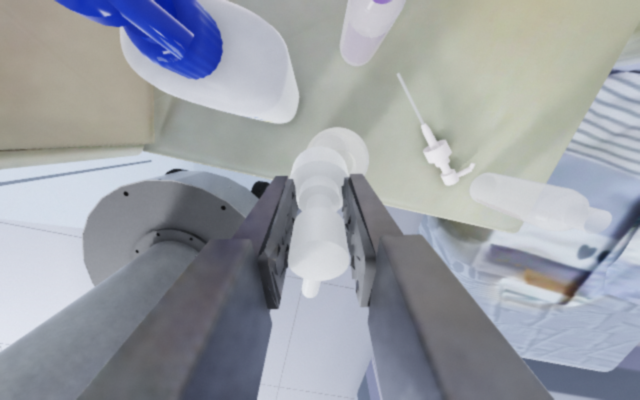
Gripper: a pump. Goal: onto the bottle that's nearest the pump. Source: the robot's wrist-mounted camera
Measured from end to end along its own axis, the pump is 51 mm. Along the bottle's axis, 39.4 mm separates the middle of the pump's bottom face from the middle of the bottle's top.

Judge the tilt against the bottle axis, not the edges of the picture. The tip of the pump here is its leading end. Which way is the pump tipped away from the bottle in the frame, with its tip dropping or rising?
rising

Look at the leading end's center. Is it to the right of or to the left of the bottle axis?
Left

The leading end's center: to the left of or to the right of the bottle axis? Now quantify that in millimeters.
11.4 mm left

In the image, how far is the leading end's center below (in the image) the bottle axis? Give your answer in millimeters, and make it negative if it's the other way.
-0.9

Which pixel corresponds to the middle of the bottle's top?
(337, 163)

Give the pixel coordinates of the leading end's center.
(319, 172)

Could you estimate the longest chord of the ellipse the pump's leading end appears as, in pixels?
55

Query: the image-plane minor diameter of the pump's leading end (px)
48

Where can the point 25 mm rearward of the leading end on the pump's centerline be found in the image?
(318, 205)

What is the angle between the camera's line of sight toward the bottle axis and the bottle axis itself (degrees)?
8

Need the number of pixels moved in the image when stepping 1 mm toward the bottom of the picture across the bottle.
1.6

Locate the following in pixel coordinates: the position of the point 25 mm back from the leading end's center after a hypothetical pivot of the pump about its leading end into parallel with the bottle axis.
(319, 184)

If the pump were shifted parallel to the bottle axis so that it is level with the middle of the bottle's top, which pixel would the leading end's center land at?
(320, 162)
